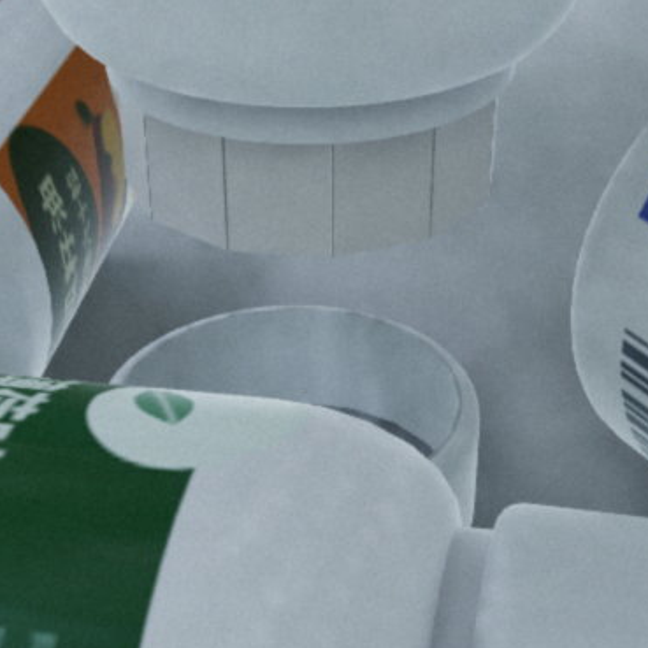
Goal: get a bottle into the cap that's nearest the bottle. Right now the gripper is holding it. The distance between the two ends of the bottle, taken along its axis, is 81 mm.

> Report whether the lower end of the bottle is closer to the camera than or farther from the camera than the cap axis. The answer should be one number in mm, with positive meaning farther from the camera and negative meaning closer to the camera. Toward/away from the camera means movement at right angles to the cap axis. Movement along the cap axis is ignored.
-2
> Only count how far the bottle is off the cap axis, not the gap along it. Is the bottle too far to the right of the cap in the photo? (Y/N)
Y
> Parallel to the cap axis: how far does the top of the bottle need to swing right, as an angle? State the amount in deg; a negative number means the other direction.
-1
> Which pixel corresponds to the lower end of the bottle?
(311, 167)
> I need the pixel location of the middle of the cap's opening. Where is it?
(286, 398)
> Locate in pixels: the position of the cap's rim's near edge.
(288, 506)
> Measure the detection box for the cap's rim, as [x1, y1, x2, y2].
[114, 309, 458, 505]
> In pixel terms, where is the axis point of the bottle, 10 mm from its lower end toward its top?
(310, 65)
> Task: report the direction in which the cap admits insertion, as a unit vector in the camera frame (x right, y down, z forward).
[0.03, 0.83, 0.55]
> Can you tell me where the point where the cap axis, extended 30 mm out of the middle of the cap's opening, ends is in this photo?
(273, 130)
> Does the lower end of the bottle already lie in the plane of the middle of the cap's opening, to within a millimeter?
No
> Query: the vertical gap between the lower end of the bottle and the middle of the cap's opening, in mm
27 mm
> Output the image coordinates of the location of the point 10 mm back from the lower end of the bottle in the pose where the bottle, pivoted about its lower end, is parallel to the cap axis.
(308, 65)
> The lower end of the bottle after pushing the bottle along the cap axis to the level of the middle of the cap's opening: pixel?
(319, 405)
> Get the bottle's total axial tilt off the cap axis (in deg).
1°
